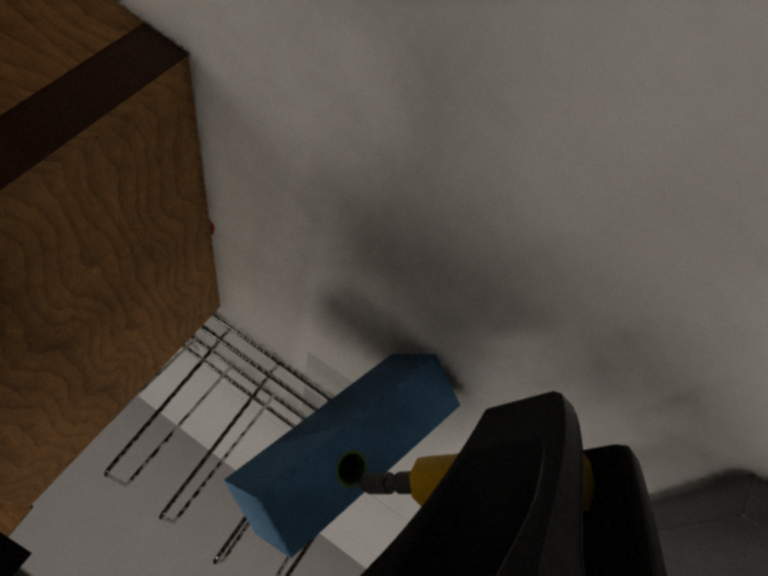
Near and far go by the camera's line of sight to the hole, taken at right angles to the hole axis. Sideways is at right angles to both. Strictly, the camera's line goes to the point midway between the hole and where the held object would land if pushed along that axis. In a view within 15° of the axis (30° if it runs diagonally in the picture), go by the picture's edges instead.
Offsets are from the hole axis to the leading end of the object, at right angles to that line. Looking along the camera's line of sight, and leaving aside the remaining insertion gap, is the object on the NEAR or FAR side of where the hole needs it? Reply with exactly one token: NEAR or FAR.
NEAR
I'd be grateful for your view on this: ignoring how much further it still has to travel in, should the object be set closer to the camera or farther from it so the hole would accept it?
farther
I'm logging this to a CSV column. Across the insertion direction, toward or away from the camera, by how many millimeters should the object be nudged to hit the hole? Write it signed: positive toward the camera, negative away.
-5.5
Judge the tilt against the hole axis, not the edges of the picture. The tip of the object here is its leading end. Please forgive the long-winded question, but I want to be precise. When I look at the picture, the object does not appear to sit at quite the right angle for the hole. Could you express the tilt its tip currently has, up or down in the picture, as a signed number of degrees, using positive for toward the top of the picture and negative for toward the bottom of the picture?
-12°
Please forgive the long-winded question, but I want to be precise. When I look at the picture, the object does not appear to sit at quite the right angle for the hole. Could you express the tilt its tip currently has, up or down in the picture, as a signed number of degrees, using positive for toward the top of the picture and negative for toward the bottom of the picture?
-12°
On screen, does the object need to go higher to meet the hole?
Yes
